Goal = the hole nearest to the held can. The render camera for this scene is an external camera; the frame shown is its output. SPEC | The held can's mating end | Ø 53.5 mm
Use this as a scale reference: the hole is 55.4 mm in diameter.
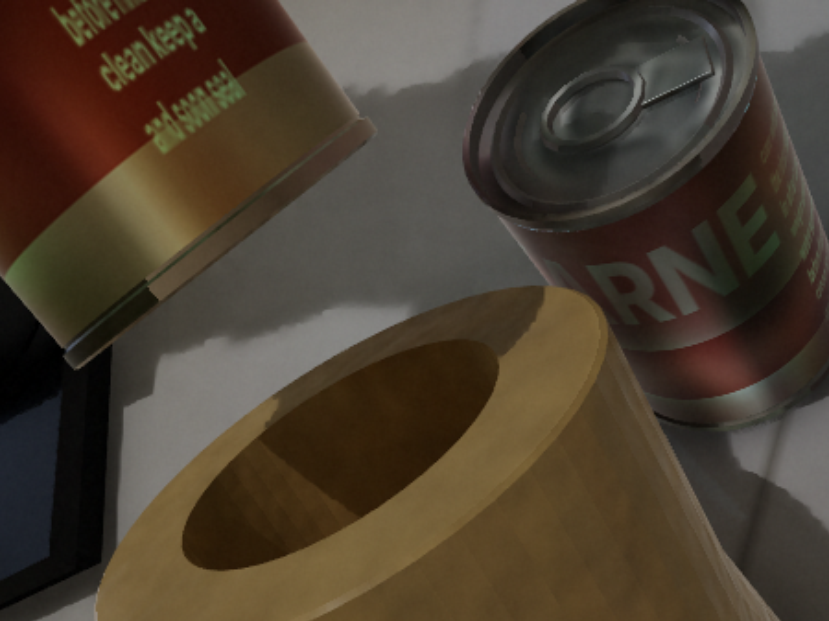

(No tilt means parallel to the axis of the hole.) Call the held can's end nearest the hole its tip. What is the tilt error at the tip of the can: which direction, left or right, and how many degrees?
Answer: Right, 5.0°
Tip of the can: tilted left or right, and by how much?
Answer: Right by 5.0°
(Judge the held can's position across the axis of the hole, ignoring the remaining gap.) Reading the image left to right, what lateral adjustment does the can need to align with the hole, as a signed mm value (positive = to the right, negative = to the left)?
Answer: -2.3 mm
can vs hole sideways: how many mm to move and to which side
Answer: 2.3 mm, left
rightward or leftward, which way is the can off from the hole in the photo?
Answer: rightward
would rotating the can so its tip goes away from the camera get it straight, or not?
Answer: yes
